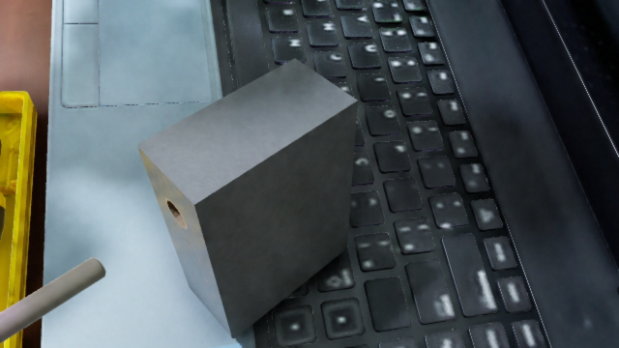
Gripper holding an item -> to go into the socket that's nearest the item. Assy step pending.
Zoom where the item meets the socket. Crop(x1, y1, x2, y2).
crop(0, 108, 240, 348)
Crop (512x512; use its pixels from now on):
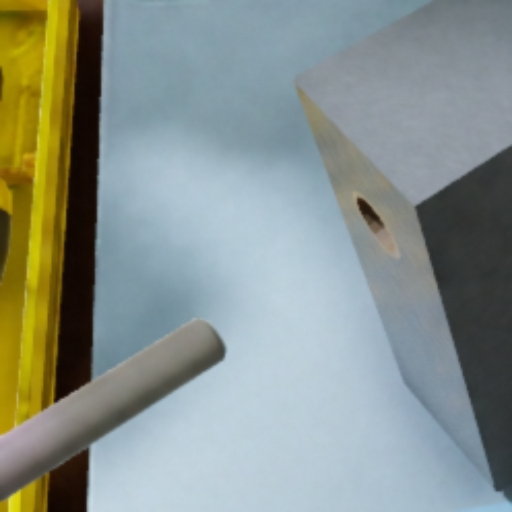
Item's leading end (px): (216, 334)
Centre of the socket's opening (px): (376, 225)
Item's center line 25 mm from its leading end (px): (22, 456)
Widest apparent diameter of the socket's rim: 67 px
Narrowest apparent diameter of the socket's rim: 14 px
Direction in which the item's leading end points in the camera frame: [0.71, -0.48, 0.51]
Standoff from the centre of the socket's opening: 22.8 mm
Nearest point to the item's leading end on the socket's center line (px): (216, 327)
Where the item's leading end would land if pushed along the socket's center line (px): (368, 237)
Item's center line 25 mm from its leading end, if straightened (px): (24, 457)

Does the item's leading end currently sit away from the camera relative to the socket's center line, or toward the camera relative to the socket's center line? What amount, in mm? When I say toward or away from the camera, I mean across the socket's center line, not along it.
Away, 8.7 mm

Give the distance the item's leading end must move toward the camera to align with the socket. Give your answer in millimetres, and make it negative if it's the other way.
+8.7
